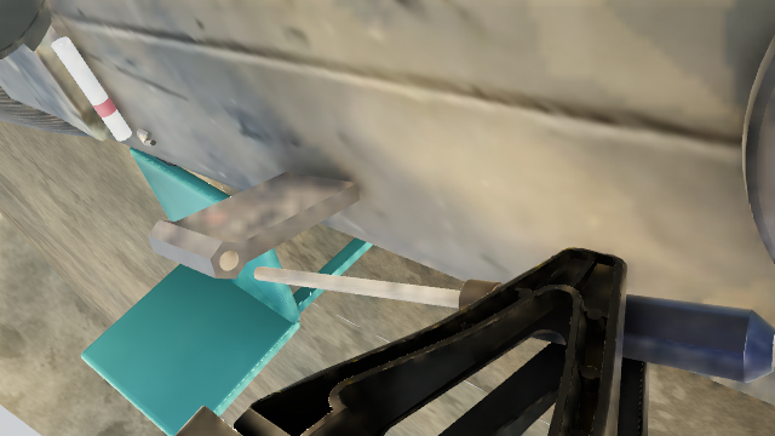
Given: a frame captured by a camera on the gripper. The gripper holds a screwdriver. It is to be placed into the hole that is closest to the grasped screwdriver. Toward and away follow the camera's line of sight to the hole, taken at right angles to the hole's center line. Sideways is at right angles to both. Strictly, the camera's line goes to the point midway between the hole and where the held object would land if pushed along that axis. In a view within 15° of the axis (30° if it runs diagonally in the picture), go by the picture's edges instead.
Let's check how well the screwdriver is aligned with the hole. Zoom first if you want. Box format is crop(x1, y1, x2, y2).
crop(200, 180, 360, 340)
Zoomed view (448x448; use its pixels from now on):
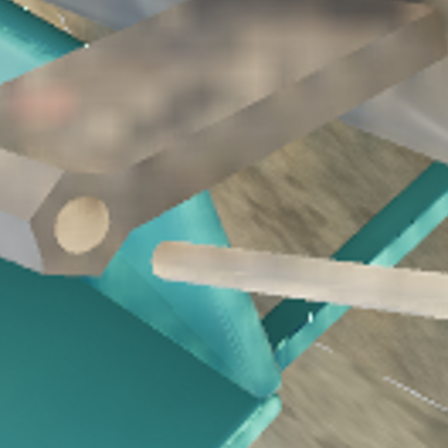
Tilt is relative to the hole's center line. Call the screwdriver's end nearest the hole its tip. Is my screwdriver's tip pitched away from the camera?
No.
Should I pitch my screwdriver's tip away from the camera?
Yes.
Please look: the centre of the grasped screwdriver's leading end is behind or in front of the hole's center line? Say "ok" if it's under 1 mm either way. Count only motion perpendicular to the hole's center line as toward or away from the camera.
behind
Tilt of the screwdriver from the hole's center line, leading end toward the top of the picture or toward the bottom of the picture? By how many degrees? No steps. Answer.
down, 8.3°
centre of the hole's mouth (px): (82, 224)
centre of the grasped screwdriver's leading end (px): (164, 259)
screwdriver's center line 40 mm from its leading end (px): (437, 300)
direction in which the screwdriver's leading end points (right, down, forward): [-0.81, -0.05, 0.59]
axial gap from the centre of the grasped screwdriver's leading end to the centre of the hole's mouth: 0.003 m
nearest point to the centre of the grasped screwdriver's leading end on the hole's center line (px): (95, 229)
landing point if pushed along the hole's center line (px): (151, 254)
